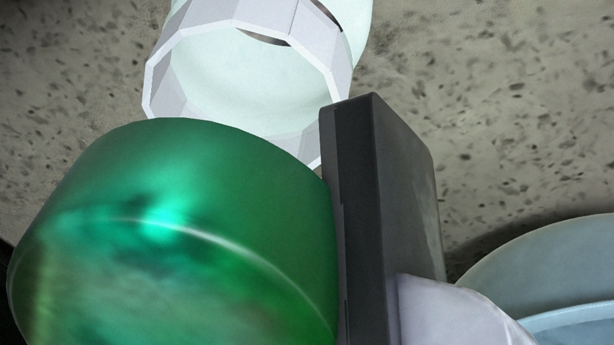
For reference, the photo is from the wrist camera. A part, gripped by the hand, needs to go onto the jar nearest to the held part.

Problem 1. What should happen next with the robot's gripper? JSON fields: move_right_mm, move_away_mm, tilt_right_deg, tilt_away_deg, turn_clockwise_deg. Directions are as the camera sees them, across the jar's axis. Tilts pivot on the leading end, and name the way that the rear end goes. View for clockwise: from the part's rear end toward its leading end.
{"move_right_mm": -1.9, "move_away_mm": 5.4, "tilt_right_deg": 6, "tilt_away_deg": 2, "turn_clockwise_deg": 0}
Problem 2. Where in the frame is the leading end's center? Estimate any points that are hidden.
(213, 246)
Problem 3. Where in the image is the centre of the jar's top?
(242, 111)
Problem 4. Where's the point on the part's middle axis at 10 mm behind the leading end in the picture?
(188, 301)
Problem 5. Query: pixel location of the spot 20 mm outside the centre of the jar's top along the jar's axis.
(217, 187)
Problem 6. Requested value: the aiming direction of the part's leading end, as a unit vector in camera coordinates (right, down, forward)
[0.21, -0.60, 0.77]
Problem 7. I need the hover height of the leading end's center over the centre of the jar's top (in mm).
36 mm
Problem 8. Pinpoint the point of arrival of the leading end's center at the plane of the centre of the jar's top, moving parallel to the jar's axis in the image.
(260, 91)
